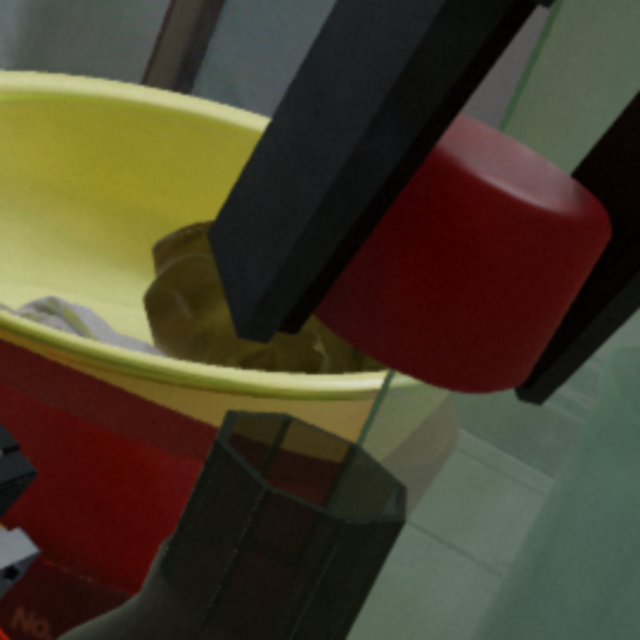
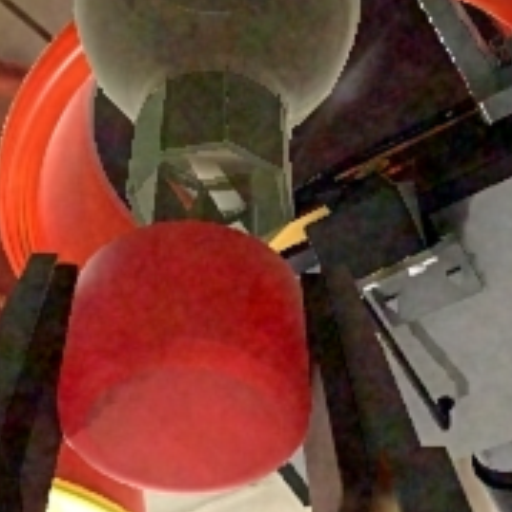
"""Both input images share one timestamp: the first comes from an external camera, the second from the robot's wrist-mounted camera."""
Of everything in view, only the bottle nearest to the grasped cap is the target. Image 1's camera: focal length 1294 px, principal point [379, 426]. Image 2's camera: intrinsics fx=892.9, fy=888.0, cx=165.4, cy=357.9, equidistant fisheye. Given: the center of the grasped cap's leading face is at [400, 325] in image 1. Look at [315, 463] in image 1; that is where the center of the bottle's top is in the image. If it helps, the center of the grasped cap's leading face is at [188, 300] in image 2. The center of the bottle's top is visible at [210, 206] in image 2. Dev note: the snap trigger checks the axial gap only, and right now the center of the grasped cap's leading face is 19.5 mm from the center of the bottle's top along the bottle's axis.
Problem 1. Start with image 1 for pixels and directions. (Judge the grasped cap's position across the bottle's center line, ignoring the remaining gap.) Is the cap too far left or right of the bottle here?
right
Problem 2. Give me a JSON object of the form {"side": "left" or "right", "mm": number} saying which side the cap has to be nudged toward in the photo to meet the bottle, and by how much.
{"side": "left", "mm": 1.9}
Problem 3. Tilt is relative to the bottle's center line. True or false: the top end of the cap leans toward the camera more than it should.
True
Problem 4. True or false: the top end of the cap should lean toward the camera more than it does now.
False
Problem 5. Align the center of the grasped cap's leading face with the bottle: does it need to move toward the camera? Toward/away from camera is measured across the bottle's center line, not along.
yes
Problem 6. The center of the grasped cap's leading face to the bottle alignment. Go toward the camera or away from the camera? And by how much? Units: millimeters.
toward, 1.9 mm
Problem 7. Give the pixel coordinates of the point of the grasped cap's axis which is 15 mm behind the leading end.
[460, 213]
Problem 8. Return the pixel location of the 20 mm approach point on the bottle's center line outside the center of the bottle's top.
[385, 318]
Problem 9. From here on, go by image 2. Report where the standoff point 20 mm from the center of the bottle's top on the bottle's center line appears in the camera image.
[208, 302]
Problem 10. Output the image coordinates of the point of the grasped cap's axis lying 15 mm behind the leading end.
[185, 382]
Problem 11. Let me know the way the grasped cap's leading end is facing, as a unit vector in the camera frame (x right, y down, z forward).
[0.05, -0.73, 0.68]
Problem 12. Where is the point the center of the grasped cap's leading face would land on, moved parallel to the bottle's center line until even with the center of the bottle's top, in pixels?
[192, 207]
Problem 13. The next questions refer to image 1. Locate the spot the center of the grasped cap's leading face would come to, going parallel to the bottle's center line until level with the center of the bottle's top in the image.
[332, 465]
